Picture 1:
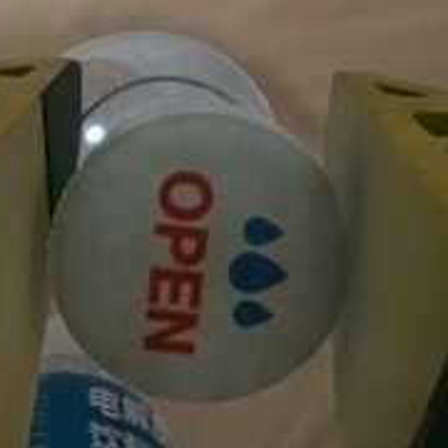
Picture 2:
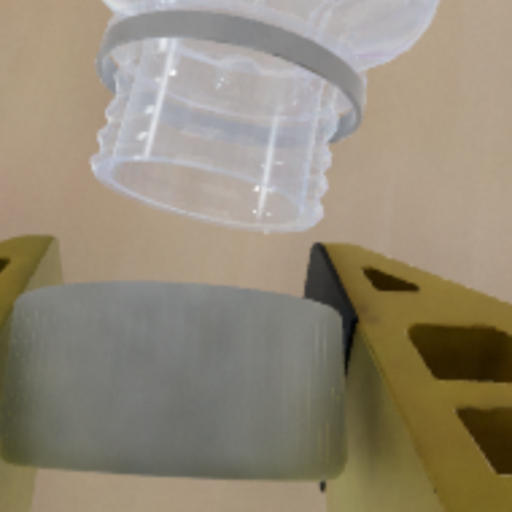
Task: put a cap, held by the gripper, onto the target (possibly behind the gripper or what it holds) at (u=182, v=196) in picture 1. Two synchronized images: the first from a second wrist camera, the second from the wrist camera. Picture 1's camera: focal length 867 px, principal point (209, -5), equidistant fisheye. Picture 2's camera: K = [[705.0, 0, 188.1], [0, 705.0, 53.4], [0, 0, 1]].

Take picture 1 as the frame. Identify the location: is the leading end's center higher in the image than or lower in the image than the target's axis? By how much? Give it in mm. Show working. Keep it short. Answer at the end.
Leading end at (199, 237), target at (182, 196)
Gap along the axis ≈ 13.7 mm
Pushed straight on, it lands at (179, 221)
Its miss has a component of 24.7 px down in the image
Scale that way ≈ 6.98 px/mm
Offset = 24.7 / 6.98 = 3.5 mm
So: 3.5 mm lower
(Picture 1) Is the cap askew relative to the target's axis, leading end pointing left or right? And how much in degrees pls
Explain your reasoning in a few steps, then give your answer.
Leading end at (199, 237)
10 mm back along its center line: (200, 257)
If it were straight, that would be at (216, 251)
The difference has a component of 15.8 px left
At about 8.58 px/mm, that's 15.8 / 8.58 = 1.8 mm
Its rear end leans asin(1.8 / 10) = 10° that way, so its leading end points right
So: 10 degrees right
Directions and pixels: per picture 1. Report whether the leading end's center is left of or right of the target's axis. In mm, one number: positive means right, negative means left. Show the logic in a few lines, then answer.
Leading end at (199, 237), target at (182, 196)
Gap along the axis ≈ 13.7 mm
Pushed straight on, it lands at (179, 221)
Its miss has a component of 2.9 px left
Scale that way ≈ 7.0 px/mm
Offset = 2.9 / 7.0 = 0.4 mm
So: -0.4
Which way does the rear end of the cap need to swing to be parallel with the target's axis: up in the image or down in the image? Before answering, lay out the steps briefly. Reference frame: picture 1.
Leading end at (199, 237)
10 mm back along its center line: (200, 257)
If it were straight, that would be at (216, 251)
The difference has a component of 5.4 px down in the image
At about 8.48 px/mm, that's 5.4 / 8.48 = 0.6 mm
Its rear end leans asin(0.6 / 10) = 3° that way, so its leading end points up in the image
So: up
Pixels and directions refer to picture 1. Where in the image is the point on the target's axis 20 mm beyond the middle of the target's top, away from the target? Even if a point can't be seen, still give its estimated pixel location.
(213, 216)
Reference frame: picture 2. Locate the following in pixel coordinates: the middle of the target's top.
(203, 198)
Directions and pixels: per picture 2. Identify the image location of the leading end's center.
(178, 313)
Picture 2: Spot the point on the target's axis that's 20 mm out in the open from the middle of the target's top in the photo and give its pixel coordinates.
(163, 376)
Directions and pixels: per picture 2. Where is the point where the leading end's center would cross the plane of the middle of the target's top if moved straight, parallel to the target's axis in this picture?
(205, 192)
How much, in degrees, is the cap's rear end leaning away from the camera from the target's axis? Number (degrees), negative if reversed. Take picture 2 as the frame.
-5
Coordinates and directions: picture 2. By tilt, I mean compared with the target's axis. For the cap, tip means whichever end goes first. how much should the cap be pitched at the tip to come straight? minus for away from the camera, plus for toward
+5°
